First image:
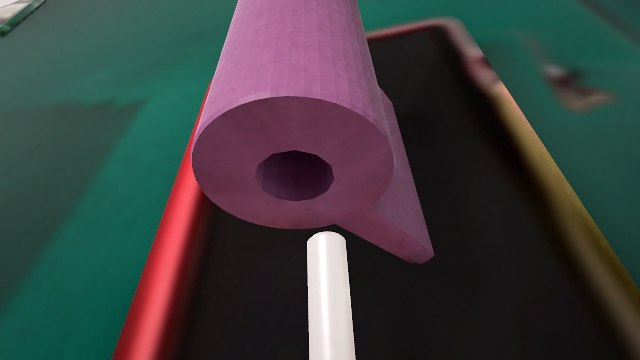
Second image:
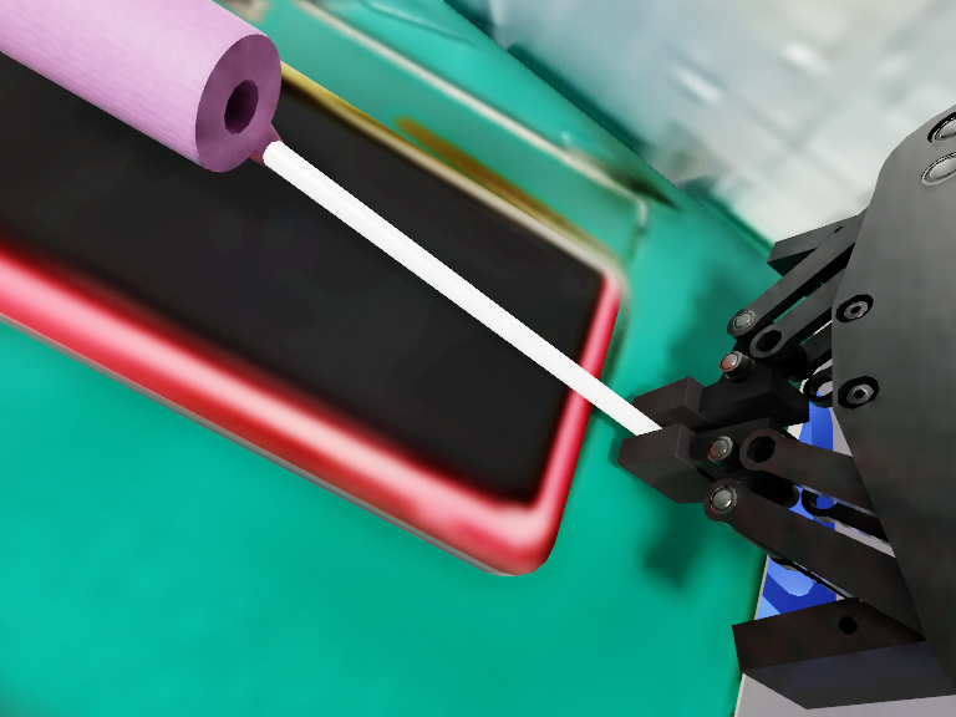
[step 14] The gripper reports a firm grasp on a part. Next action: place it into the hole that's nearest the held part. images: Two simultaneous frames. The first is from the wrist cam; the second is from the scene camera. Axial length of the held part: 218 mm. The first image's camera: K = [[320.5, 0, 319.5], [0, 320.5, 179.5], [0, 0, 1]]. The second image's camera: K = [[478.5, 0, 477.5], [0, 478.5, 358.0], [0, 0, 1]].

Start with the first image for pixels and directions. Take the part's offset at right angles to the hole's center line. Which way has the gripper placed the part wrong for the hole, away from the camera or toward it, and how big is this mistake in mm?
Away from the camera, 7.3 mm.
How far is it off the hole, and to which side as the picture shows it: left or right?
3.5 mm to the right
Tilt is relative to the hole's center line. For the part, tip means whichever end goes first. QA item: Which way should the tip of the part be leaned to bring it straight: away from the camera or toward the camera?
The tip should be leaned 9° away from the camera.
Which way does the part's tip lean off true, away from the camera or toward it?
Toward
